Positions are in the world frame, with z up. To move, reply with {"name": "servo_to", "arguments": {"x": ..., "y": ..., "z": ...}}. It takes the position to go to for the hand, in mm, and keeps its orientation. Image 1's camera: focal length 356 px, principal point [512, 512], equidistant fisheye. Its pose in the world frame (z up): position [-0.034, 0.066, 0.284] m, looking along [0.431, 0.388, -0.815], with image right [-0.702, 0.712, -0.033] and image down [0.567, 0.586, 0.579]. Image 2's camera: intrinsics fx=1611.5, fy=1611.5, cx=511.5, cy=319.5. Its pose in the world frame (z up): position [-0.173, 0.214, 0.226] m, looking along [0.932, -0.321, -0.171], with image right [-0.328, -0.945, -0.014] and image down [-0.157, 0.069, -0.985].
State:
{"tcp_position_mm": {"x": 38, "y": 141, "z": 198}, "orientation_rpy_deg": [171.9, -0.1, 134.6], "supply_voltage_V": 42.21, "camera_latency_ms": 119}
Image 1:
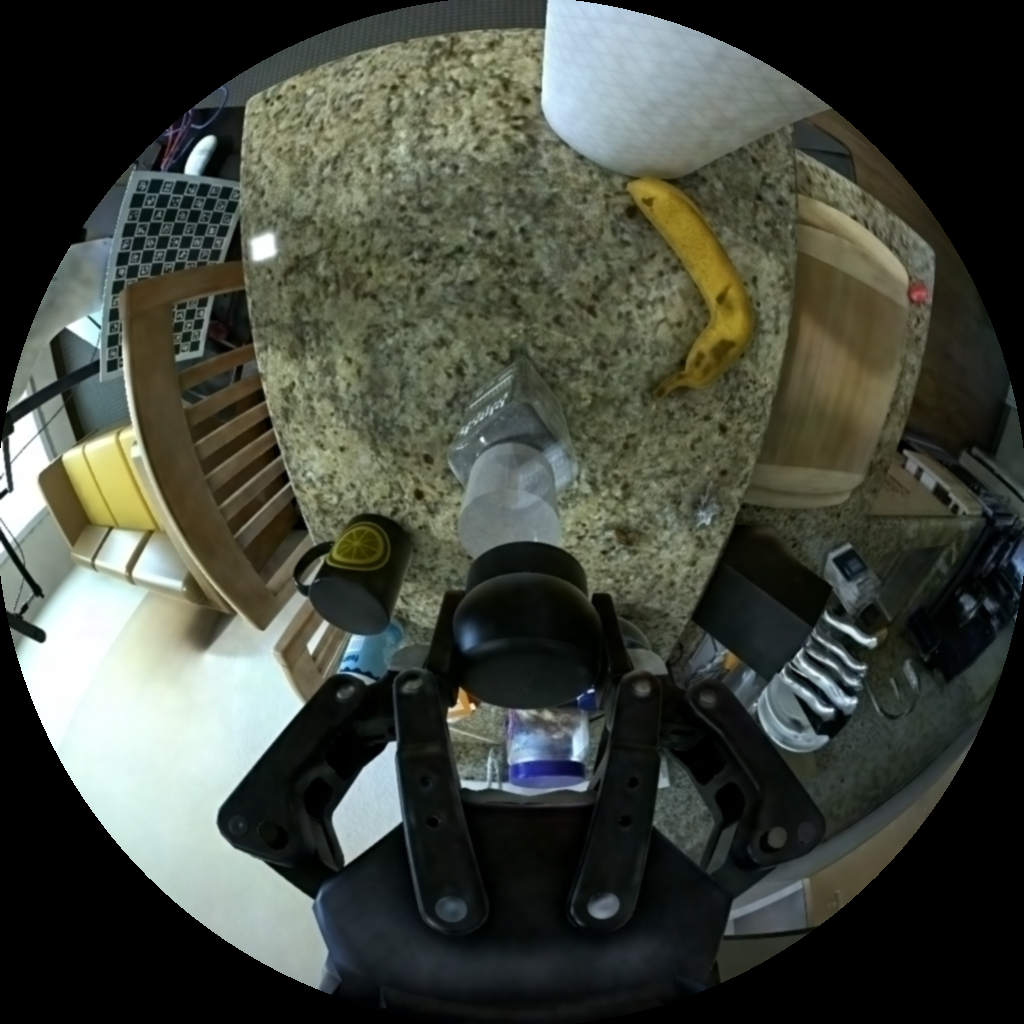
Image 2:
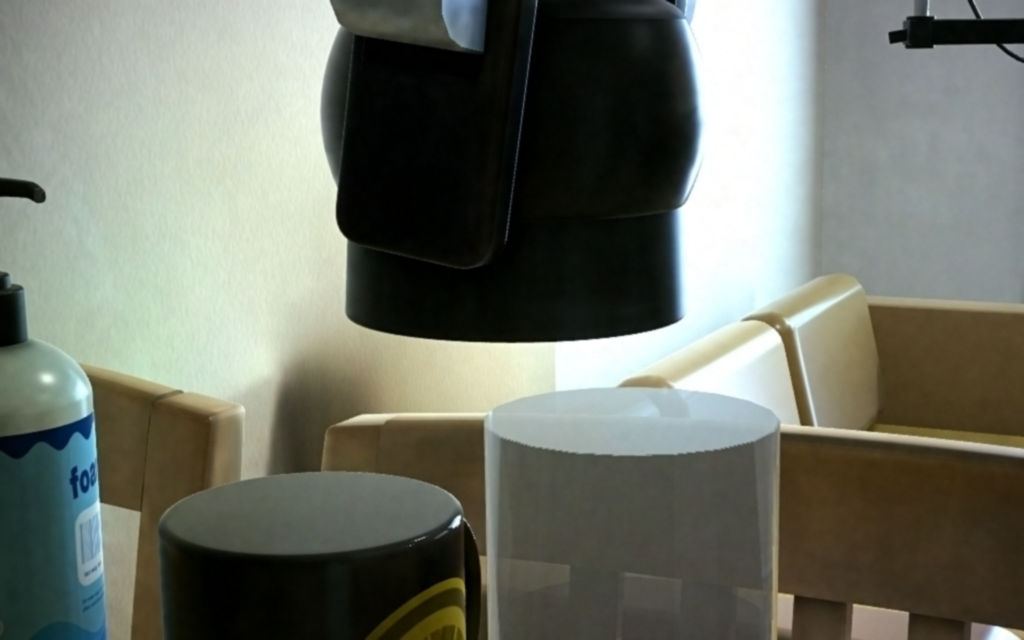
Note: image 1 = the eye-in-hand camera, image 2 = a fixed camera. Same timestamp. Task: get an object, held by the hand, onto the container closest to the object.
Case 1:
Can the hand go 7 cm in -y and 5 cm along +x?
{"name": "servo_to", "arguments": {"x": 88, "y": 71, "z": 198}}
